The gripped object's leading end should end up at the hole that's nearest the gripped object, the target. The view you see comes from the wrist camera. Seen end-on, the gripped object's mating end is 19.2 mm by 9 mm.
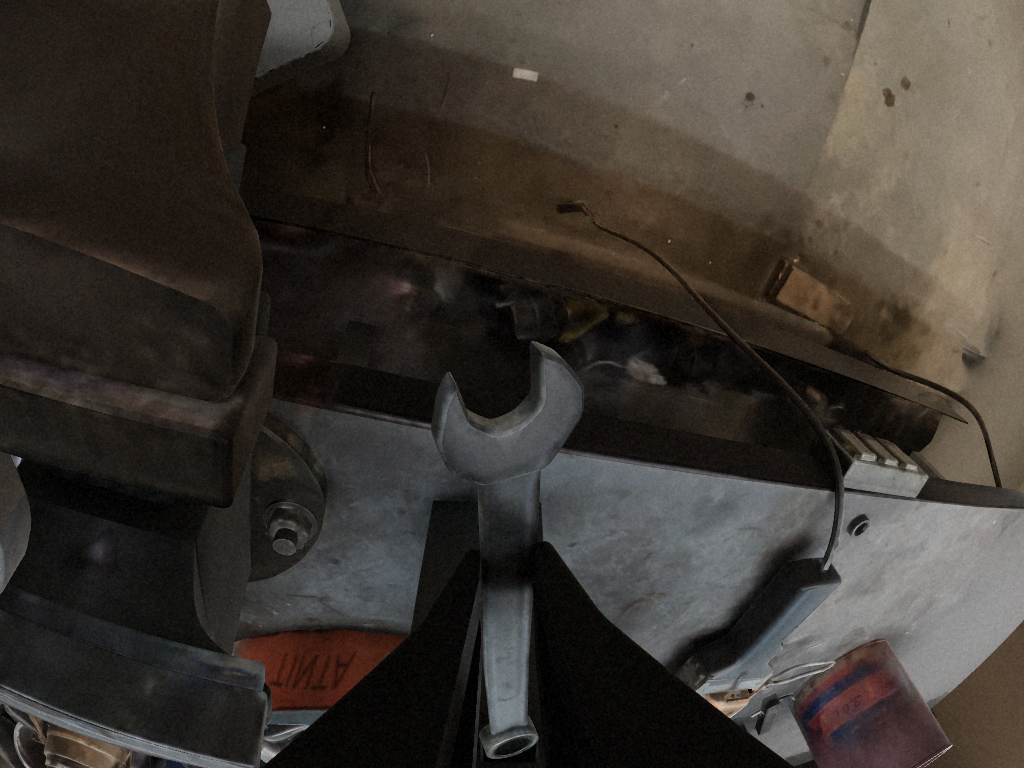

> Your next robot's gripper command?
Turn the gripped object 20.7 degrees clockwise, as seen from its rear end. Then push it straight in.
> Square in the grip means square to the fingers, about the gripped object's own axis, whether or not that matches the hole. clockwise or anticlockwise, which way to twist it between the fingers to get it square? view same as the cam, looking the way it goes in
clockwise
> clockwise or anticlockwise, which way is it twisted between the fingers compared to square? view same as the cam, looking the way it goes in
anticlockwise
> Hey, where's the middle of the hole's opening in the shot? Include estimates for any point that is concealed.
(509, 749)
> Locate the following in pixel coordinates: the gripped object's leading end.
(508, 746)
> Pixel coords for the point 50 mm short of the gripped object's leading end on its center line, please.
(509, 686)
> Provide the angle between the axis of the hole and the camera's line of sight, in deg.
20.4 degrees
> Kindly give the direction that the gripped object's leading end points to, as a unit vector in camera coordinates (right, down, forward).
[-0.01, 0.87, 0.50]
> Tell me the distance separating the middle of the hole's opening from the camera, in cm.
21.0 cm
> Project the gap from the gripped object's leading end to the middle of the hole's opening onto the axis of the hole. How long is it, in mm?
3 mm
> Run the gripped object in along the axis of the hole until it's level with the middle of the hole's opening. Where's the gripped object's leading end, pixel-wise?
(508, 749)
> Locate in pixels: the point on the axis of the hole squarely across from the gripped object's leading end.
(509, 745)
